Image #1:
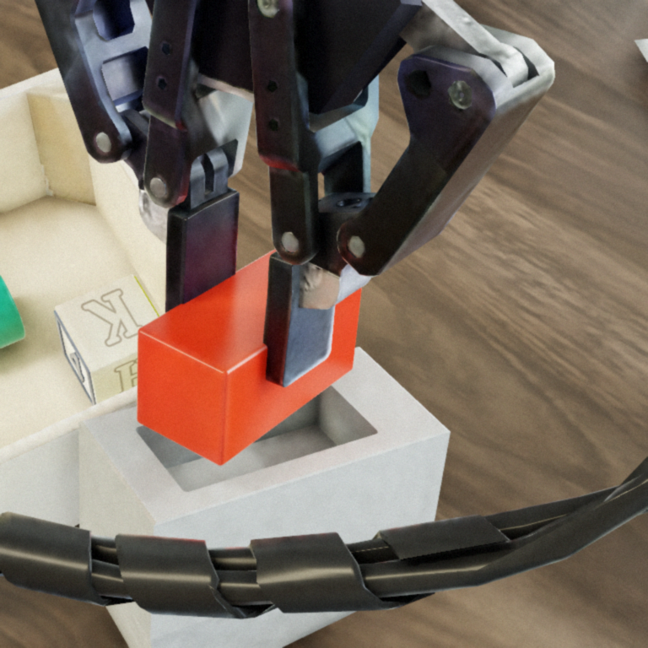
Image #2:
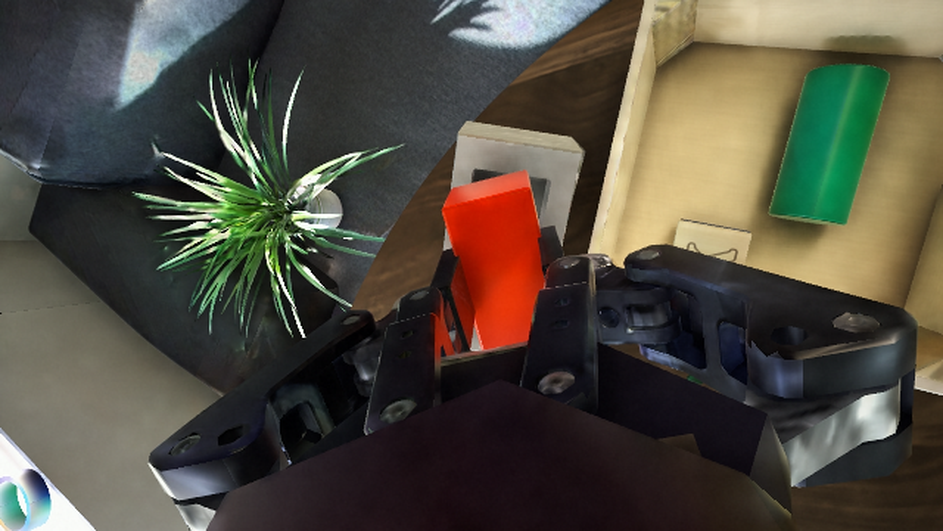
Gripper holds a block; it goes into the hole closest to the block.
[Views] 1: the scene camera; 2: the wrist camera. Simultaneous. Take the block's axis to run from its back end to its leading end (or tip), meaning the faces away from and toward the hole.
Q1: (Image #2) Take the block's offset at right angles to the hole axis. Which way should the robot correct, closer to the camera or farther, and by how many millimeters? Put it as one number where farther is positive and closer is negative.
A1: +1.9 mm

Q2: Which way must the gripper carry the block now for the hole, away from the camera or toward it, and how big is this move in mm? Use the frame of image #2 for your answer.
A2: Away from the camera, 1.9 mm.

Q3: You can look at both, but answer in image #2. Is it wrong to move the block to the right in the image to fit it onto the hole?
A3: Yes

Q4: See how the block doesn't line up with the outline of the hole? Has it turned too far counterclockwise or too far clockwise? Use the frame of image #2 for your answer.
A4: counterclockwise
